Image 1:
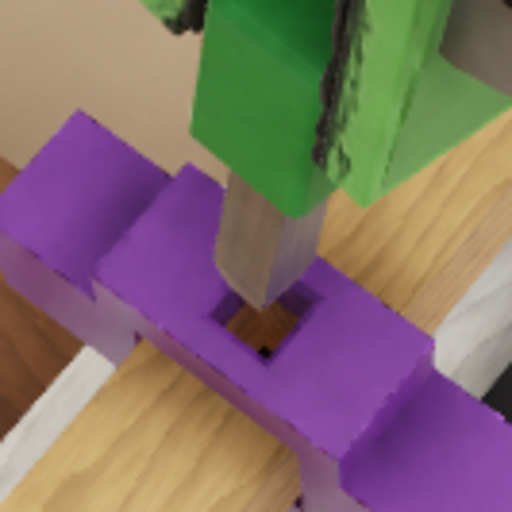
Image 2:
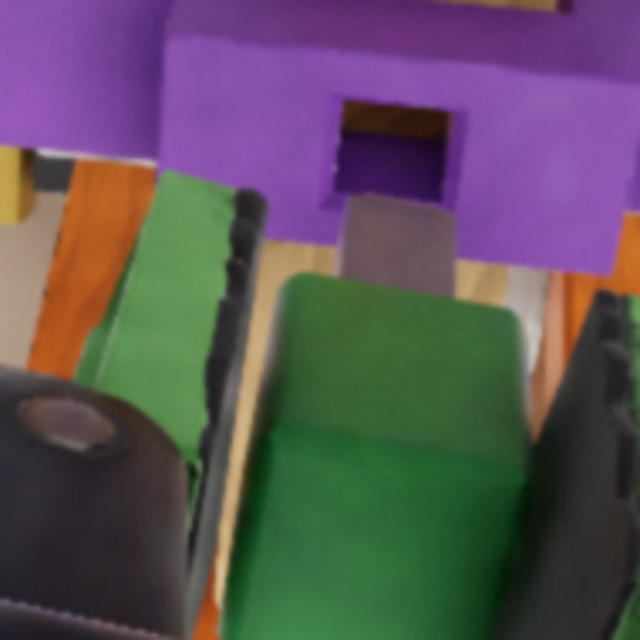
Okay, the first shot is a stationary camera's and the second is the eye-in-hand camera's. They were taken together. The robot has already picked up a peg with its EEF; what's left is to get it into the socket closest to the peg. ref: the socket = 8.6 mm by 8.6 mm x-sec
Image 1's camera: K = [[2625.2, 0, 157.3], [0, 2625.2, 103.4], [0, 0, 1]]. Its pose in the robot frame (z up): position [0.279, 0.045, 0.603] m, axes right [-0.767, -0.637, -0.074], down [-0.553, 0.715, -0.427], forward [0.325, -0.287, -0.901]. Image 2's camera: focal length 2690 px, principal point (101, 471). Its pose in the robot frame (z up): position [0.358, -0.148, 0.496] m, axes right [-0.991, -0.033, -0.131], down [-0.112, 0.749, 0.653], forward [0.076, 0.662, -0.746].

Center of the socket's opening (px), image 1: (260, 306)
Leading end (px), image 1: (258, 285)
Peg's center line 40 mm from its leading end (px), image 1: (304, 68)
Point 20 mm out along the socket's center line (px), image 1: (252, 239)
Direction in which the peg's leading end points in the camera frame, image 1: [-0.08, 0.59, 0.81]
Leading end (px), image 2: (393, 229)
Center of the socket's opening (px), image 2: (392, 159)
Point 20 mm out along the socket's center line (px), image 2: (378, 320)
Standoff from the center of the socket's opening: 0.8 cm
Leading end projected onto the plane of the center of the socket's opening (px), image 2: (398, 164)
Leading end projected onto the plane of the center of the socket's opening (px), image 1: (261, 312)
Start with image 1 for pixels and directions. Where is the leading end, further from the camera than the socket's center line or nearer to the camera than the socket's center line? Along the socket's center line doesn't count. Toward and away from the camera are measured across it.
Nearer
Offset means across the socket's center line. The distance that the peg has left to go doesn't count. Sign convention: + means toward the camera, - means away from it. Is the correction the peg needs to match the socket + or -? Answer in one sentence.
The correction is -.
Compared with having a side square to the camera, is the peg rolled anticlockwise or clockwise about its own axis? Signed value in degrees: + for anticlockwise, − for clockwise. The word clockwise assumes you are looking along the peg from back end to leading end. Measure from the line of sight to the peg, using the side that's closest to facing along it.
-32.8
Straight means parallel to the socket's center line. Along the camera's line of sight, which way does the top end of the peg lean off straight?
Away from the camera
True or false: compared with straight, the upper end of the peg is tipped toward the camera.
False
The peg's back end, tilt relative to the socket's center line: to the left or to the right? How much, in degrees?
Right, 9.7°
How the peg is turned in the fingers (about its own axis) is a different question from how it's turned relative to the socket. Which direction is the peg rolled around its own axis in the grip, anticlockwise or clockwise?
Anticlockwise
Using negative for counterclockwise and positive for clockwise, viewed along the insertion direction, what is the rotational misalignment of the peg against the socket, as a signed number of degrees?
+4.5°
